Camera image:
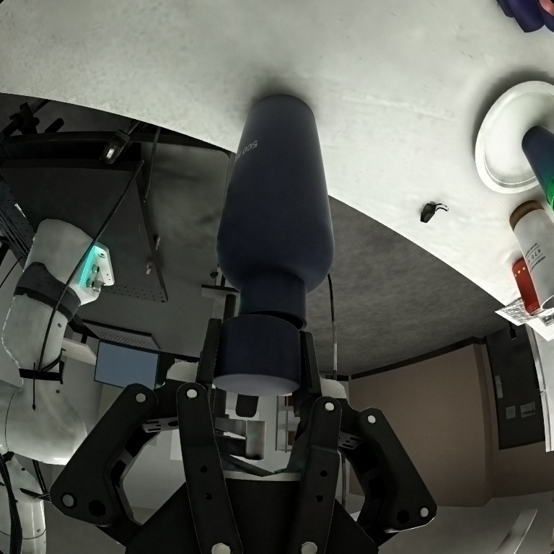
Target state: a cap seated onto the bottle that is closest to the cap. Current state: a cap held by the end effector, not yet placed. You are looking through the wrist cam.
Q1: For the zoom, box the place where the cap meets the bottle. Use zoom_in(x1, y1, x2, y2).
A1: zoom_in(150, 260, 330, 440)
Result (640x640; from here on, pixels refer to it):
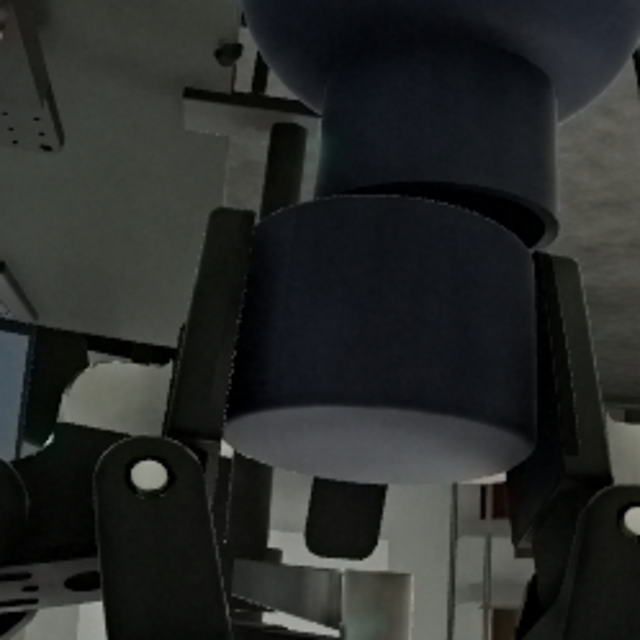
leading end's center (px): (387, 264)
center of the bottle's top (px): (435, 230)
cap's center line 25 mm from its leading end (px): (377, 429)
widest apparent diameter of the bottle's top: 249 px
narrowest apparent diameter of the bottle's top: 86 px
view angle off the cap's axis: 64°
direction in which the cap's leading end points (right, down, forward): [0.02, -0.79, 0.62]
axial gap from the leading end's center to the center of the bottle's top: 6 mm
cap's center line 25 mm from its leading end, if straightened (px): (377, 434)
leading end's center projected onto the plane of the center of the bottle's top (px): (389, 226)
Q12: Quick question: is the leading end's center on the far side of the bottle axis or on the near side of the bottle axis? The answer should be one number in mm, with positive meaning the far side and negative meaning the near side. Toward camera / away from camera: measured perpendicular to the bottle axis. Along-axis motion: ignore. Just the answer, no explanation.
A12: 0
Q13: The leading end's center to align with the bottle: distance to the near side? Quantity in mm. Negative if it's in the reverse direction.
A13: 0
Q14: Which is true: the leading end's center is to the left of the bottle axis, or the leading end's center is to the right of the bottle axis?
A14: left
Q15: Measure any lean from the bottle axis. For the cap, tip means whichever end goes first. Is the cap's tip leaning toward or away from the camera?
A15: It's leaning away from the camera.
